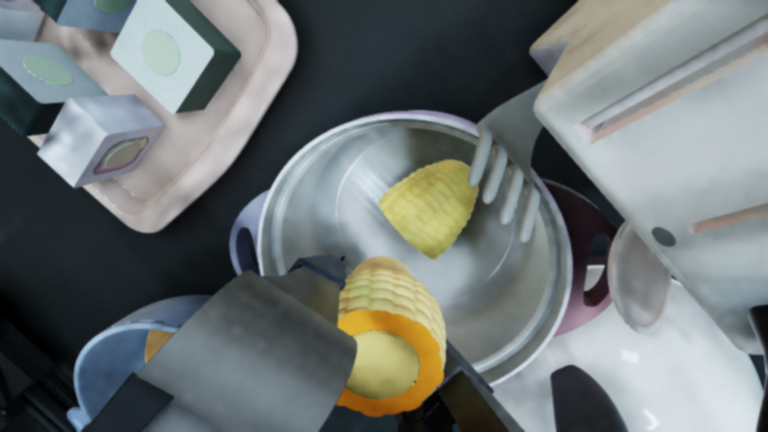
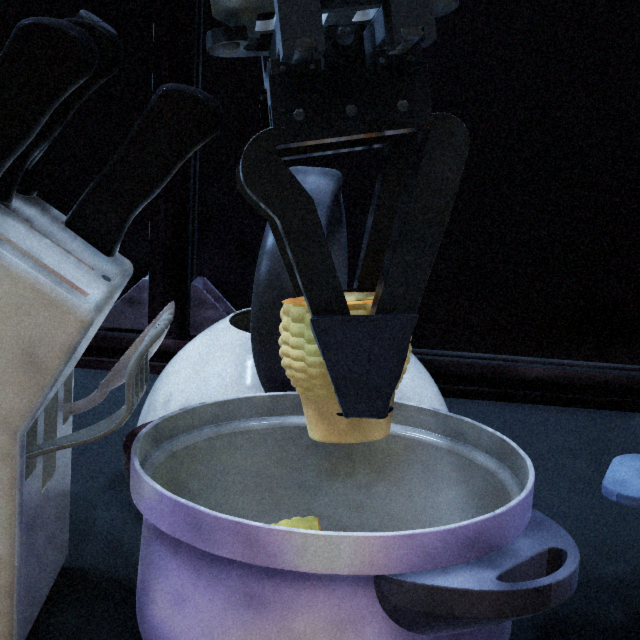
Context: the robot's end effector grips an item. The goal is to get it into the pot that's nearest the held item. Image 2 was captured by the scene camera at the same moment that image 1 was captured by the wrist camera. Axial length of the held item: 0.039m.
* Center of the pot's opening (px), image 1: [402, 274]
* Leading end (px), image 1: [382, 284]
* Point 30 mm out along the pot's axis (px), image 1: [387, 326]
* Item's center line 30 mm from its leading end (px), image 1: [378, 344]
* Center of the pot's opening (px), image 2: [332, 456]
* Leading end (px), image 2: [349, 435]
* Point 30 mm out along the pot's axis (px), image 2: [338, 352]
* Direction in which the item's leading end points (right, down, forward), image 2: [0.05, 0.99, 0.11]
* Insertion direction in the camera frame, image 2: [-0.05, 0.97, 0.23]
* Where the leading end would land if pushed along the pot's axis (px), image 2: [348, 461]
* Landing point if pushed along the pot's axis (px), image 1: [386, 273]
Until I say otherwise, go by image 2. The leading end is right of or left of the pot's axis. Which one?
Right
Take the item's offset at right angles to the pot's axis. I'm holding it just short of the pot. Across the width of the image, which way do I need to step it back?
To the left.
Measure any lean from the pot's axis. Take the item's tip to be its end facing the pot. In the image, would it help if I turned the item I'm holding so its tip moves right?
No
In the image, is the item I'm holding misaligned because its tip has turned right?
Yes
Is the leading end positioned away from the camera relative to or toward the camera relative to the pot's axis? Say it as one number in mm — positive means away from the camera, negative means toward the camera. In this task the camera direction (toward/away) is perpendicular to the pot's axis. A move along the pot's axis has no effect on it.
-4
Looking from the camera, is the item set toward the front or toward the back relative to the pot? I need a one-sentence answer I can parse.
It is set toward the front.
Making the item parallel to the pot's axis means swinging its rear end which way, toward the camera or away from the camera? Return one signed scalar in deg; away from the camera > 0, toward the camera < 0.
-7
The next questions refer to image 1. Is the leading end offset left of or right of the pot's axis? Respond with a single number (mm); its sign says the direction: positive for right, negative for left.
-6
